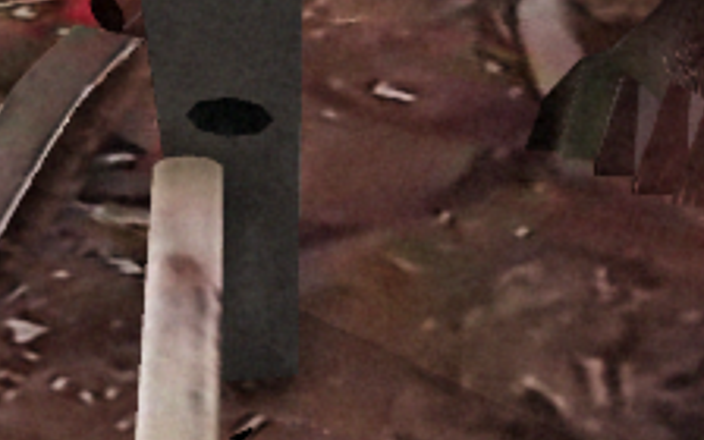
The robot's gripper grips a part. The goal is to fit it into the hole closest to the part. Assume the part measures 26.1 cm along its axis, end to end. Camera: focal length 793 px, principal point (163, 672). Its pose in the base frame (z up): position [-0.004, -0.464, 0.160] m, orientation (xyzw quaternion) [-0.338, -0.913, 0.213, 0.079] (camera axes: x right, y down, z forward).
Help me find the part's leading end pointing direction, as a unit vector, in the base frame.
[-0.68, -0.74, 0.01]

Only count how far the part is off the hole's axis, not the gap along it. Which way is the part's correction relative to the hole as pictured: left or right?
Right

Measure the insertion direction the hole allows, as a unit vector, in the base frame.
[-0.67, -0.74, 0.00]

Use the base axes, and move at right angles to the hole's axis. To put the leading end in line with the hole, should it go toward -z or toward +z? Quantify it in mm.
+z, 8.9 mm

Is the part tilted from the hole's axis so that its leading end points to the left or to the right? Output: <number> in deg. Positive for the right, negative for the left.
0

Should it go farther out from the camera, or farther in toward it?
Farther in toward the camera, 8.5 mm.

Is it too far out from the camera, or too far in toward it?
Too far out from the camera, 8.5 mm.

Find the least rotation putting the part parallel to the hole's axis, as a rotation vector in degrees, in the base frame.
[0, 0, 0]

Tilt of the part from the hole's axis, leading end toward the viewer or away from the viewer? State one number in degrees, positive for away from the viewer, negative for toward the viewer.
0

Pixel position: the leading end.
(187, 166)

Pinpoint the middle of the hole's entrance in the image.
(229, 117)

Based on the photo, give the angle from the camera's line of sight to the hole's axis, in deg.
29°

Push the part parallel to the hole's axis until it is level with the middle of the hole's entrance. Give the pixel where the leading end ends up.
(187, 163)

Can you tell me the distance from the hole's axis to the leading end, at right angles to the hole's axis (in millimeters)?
11.9 mm
